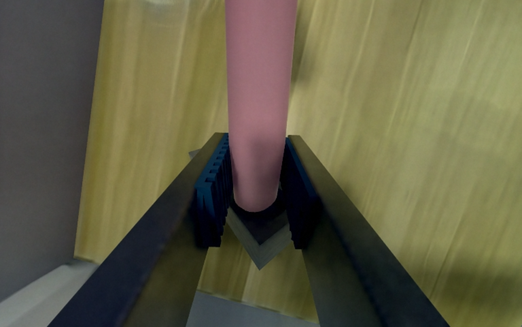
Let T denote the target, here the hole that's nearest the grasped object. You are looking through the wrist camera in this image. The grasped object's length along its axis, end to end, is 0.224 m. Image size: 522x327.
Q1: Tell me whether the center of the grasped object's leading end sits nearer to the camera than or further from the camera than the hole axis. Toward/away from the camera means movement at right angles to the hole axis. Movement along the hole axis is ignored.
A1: nearer
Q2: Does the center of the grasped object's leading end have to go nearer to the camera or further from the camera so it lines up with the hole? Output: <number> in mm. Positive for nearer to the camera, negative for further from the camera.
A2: -1.8
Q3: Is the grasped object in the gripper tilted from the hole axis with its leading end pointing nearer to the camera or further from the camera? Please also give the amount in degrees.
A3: 0°
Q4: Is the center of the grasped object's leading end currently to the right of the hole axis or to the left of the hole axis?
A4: left
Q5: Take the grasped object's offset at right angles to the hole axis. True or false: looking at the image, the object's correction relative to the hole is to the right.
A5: True
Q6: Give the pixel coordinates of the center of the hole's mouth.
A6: [266, 200]
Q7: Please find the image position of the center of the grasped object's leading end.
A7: [255, 198]
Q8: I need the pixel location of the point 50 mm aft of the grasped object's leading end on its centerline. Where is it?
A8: [257, 105]
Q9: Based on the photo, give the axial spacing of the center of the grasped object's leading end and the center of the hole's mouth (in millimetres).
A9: 3.5 mm
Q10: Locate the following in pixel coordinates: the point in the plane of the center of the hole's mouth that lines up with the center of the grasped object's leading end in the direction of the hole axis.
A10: [255, 202]
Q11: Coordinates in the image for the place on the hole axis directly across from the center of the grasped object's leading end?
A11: [266, 196]
